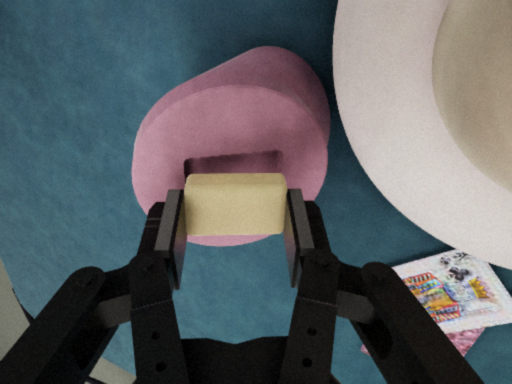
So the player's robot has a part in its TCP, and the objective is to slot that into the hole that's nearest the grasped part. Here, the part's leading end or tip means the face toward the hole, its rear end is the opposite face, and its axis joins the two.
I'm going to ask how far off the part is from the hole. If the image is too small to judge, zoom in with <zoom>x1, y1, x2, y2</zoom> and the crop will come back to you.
<zoom>160, 40, 350, 230</zoom>
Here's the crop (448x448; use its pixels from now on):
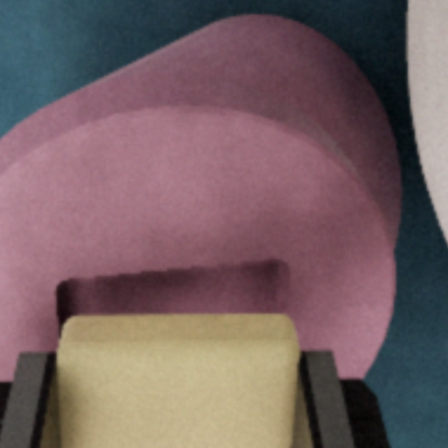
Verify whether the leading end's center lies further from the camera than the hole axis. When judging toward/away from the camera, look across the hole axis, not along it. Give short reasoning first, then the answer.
Leading end at (177, 367), hole at (174, 326)
Gap along the axis ≈ 9.0 mm
Pushed straight in, it lands at (171, 338)
Its miss has a component of 10.9 px further from the camera
Scale that way ≈ 3.97 px/mm
Offset = 10.9 / 3.97 = 2.7 mm
So: Yes
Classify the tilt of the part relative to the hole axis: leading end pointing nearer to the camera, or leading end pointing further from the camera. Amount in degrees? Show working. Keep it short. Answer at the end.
If it were straight, the part would be seen about 40° from end-on
It's seen about 29° from end-on
Its rear end leans 40 - 29 = 11° nearer to the camera, so its leading end points further from the camera
So: 11° further
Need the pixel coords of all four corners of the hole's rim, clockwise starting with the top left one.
(50, 281), (290, 258), (283, 366), (65, 391)
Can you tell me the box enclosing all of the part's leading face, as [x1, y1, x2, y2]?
[61, 309, 291, 421]
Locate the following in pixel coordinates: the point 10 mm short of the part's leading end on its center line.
(178, 393)
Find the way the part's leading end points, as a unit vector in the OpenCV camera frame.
[-0.05, -0.48, 0.88]
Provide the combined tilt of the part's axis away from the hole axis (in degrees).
13
